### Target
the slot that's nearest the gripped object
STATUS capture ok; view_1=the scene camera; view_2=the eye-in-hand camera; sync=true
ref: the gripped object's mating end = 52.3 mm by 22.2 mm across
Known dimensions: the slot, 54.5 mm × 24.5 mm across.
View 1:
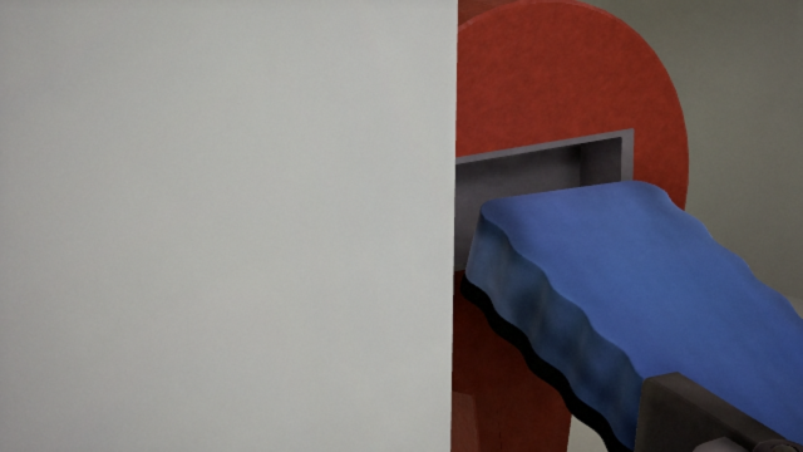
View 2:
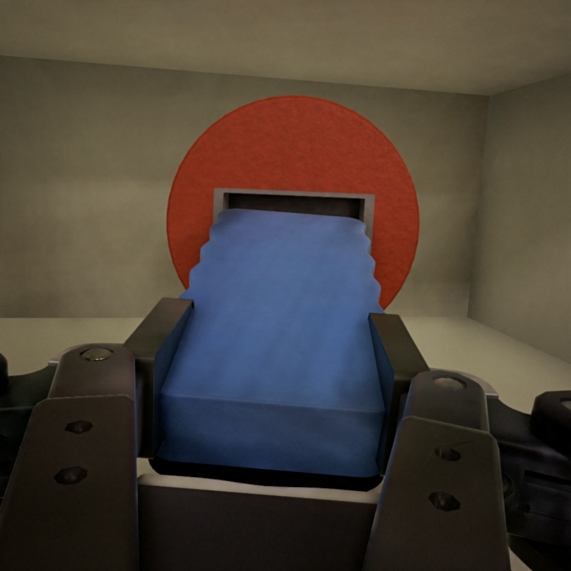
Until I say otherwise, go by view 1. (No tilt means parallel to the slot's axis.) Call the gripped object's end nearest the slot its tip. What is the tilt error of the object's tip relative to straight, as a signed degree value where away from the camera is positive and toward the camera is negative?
-7°
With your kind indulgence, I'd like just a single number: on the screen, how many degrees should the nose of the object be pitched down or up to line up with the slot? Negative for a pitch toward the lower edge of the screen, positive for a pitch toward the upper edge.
-16°
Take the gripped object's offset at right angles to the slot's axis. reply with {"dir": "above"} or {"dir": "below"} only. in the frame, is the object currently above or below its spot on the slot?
{"dir": "below"}
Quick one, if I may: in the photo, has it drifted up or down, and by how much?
Down, 4 mm
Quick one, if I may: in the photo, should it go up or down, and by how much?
Up, 4 mm
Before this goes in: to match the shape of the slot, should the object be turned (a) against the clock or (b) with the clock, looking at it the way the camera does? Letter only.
a
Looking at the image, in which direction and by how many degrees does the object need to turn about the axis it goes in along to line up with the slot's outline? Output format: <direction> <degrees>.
counterclockwise 2
